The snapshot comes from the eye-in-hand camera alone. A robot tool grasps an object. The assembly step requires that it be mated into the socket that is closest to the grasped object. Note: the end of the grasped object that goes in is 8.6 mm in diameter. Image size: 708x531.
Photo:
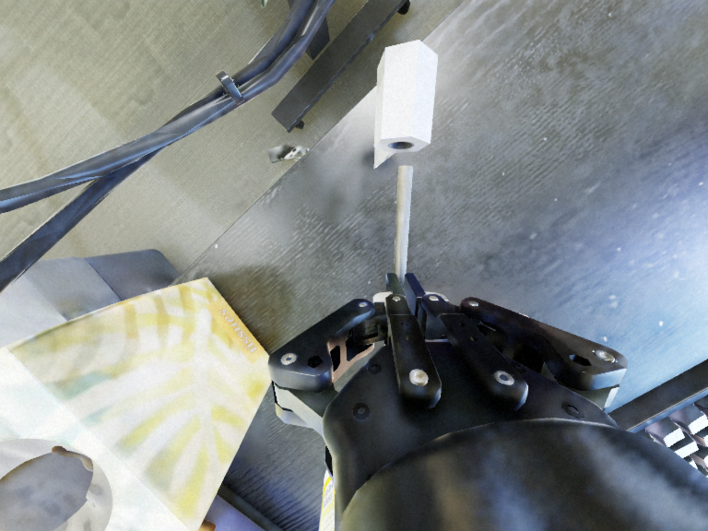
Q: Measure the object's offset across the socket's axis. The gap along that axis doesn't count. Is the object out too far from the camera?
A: Yes

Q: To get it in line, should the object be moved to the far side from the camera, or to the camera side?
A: To the camera side, 4.6 mm.

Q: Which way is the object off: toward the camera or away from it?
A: Away from the camera, 4.6 mm.

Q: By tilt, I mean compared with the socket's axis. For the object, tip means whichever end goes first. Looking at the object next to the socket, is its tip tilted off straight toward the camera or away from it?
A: Its tip is tilted off toward the camera.

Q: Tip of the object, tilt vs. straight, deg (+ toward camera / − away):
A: 9°

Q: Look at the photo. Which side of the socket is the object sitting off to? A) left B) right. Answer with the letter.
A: B

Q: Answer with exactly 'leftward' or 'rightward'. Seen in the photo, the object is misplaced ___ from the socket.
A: rightward
